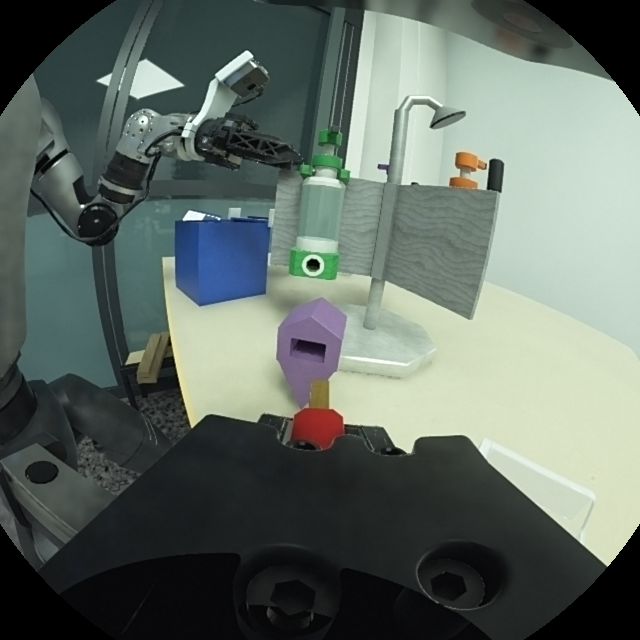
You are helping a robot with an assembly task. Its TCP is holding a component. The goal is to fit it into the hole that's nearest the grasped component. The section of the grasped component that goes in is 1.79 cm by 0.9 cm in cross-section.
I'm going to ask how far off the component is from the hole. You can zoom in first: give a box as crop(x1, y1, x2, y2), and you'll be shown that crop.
crop(240, 300, 420, 480)
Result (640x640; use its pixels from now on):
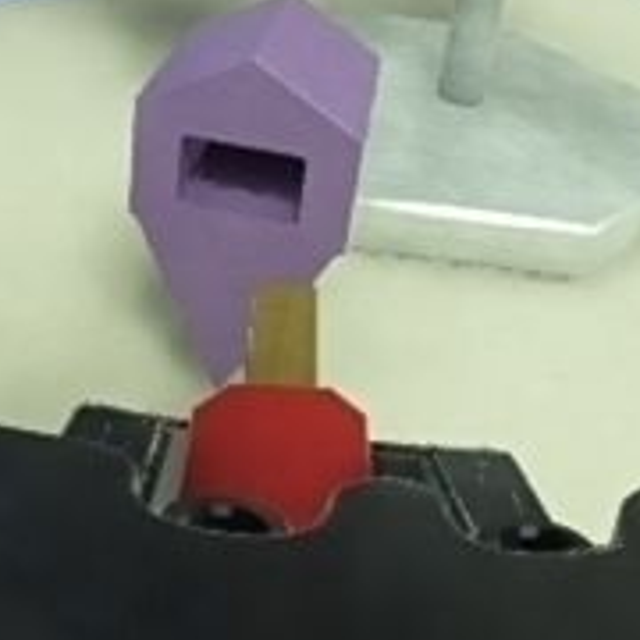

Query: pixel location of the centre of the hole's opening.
(239, 180)

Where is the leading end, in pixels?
(286, 287)

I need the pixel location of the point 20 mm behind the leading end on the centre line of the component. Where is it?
(282, 369)

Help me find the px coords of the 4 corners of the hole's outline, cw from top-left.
(181, 133), (308, 157), (297, 225), (175, 201)

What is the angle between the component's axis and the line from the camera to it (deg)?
32

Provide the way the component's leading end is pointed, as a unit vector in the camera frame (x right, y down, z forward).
[0.03, -0.32, 0.95]

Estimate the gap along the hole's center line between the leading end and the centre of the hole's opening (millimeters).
33.5

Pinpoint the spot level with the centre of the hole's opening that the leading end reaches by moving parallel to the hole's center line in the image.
(318, 181)

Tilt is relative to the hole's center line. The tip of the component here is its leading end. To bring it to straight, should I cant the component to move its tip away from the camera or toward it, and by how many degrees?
Tip toward the camera, 5°

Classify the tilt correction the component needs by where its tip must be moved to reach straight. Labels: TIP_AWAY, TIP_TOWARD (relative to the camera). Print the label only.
TIP_TOWARD

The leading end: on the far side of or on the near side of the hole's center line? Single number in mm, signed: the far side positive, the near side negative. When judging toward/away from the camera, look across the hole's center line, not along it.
-5.5

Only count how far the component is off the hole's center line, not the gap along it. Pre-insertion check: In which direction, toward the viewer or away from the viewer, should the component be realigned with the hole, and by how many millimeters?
Away from the viewer, 5.5 mm

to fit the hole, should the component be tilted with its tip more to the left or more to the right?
right

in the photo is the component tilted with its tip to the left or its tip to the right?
left

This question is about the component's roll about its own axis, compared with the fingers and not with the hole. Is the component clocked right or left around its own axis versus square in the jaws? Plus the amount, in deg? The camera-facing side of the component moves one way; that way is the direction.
6 degrees left

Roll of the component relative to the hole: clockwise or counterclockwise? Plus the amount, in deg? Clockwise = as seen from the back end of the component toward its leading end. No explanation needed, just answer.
6 degrees counterclockwise

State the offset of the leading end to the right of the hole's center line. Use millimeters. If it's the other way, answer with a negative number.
13.2
